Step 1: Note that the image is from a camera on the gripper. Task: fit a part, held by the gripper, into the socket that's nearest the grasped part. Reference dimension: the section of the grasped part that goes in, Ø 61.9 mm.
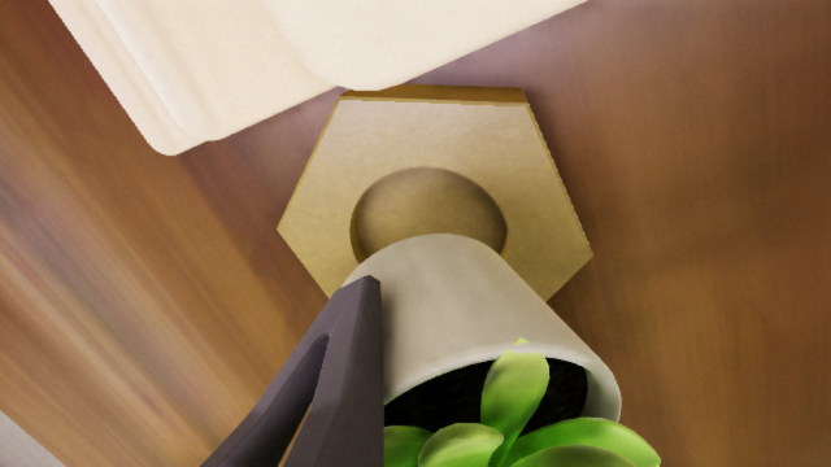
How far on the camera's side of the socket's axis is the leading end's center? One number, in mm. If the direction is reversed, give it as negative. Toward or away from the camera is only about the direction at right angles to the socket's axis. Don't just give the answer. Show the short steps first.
Leading end at (424, 309), socket at (427, 242)
Gap along the axis ≈ 44.3 mm
Pushed straight in, it lands at (438, 241)
Its miss has a component of 3.6 px nearer to the camera
Scale that way ≈ 2.05 px/mm
Offset = 3.6 / 2.05 = 1.8 mm
=> 1.8
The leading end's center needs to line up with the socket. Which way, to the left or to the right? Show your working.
Leading end at (424, 309), socket at (427, 242)
Gap along the axis ≈ 44.3 mm
Pushed straight in, it lands at (438, 241)
Its miss has a component of 11.2 px to the right
Scale that way ≈ 2.39 px/mm
Offset = 11.2 / 2.39 = 4.7 mm
=> Left
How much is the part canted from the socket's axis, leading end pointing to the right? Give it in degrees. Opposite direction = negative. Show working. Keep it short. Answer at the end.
Leading end at (424, 309)
30 mm back along its center line: (451, 384)
If it were straight, that would be at (409, 381)
The difference has a component of 41.5 px to the right
At about 3.81 px/mm, that's 41.5 / 3.81 = 10.9 mm
Its tail end leans asin(10.9 / 30) = 21° that way, so its leading end points to the left
=> -21
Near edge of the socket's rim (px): (443, 168)
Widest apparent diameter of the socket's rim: 160 px
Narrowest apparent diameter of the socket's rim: 137 px
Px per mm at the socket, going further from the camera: 2.0
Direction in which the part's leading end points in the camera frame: [-0.22, -0.51, 0.83]
